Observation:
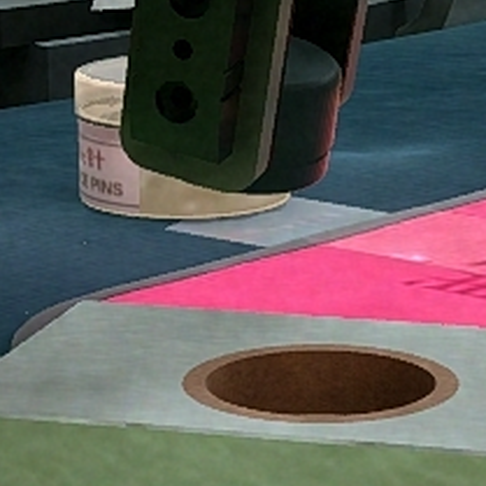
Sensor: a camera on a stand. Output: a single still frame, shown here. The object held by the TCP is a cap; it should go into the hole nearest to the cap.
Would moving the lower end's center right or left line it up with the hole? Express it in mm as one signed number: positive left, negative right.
-13.3
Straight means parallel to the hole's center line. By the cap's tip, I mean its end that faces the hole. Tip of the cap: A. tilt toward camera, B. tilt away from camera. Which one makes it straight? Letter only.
A
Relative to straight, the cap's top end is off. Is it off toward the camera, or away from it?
toward
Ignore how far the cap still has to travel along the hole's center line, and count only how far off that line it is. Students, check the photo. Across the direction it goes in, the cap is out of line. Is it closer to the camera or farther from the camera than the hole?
Farther
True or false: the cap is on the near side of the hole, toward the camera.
False
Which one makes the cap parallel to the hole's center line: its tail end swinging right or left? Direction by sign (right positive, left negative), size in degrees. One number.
-8
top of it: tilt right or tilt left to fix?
left
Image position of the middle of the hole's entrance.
[320, 381]
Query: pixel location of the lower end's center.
[233, 159]
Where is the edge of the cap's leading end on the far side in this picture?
[237, 126]
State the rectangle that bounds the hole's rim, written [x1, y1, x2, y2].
[205, 350, 435, 416]
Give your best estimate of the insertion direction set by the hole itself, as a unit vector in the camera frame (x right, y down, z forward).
[0.00, 0.96, 0.28]
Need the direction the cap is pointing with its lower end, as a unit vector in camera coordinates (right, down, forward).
[-0.15, 0.88, 0.45]
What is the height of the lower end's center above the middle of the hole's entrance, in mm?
30.3 mm
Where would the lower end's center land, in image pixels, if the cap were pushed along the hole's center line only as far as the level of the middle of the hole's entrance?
[234, 347]
